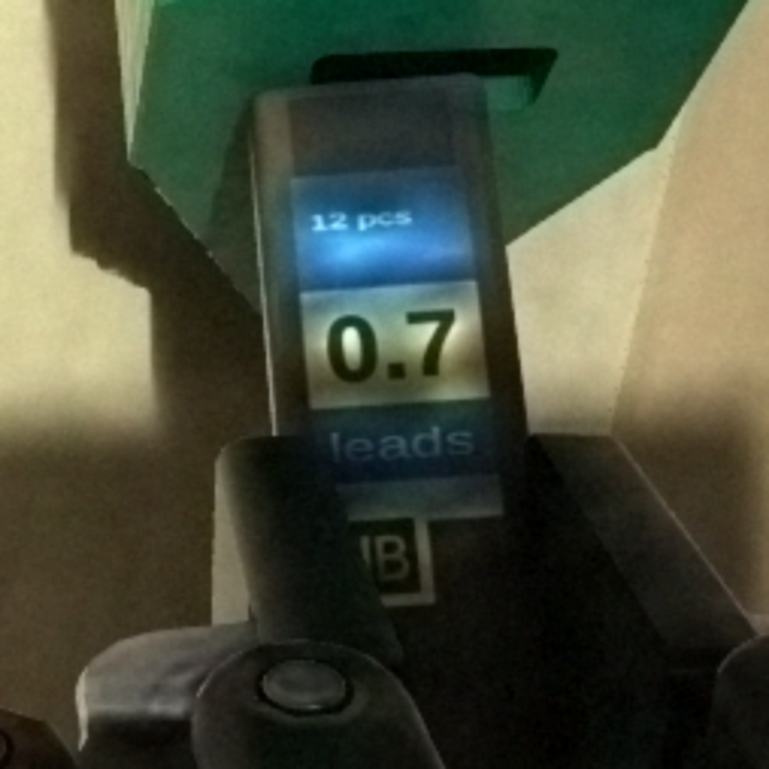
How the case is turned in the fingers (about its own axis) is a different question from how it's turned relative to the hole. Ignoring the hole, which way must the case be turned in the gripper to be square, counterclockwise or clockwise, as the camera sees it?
It must be turned clockwise in the gripper.

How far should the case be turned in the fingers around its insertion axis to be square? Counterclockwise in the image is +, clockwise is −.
-6°

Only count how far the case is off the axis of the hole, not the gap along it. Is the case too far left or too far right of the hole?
left

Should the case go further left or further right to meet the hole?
right

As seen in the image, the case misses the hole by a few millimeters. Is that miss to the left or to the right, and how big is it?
To the left, 5.2 mm

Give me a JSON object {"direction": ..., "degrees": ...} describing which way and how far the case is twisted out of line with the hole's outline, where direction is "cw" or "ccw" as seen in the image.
{"direction": "ccw", "degrees": 7}

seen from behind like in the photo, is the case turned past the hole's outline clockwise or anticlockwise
anticlockwise

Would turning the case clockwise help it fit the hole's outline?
Yes.
